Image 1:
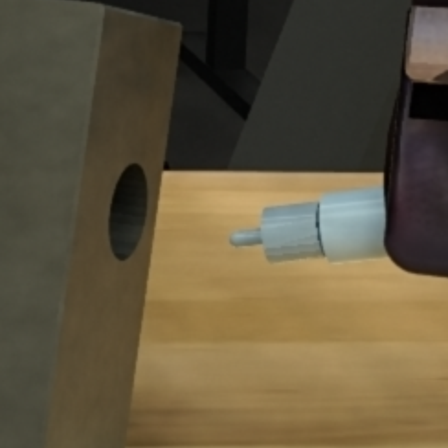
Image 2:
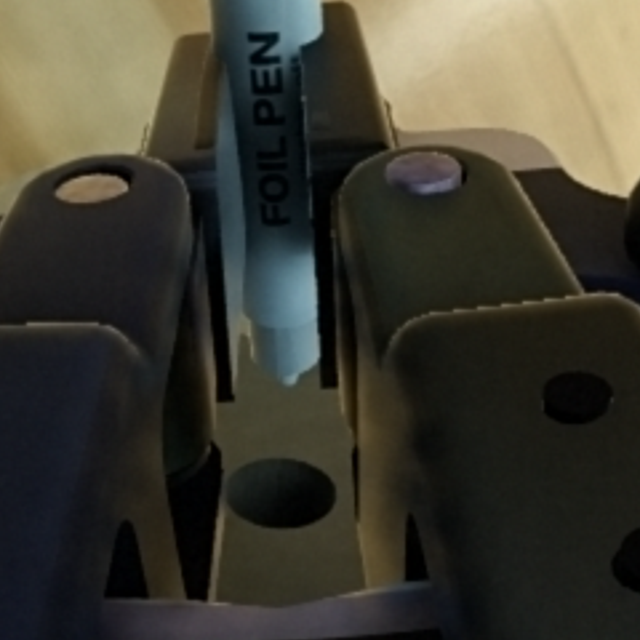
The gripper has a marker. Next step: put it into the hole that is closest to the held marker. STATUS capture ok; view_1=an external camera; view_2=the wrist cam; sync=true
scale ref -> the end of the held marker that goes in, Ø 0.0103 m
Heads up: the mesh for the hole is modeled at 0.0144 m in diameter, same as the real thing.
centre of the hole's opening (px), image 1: [128, 211]
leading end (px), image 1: [229, 240]
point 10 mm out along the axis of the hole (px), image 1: [192, 221]
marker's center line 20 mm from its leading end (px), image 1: [363, 225]
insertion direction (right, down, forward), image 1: [-0.95, -0.13, 0.28]
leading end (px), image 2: [288, 382]
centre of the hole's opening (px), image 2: [280, 492]
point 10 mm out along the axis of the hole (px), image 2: [284, 431]
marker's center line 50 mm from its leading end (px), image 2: [265, 22]
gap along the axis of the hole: 0.016 m
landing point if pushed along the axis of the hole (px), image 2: [281, 482]
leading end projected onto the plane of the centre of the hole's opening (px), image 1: [126, 225]
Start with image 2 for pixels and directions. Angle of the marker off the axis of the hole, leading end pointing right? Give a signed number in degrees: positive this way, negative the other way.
4
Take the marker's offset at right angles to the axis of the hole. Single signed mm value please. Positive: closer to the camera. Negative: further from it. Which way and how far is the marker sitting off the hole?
-2
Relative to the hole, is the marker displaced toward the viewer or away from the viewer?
Away from the viewer
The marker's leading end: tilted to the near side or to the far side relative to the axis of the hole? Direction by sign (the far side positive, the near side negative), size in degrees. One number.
14
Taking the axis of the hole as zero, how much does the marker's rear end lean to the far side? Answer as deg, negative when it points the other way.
-14
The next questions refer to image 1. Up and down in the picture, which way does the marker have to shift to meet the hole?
Up
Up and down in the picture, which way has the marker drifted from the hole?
Down
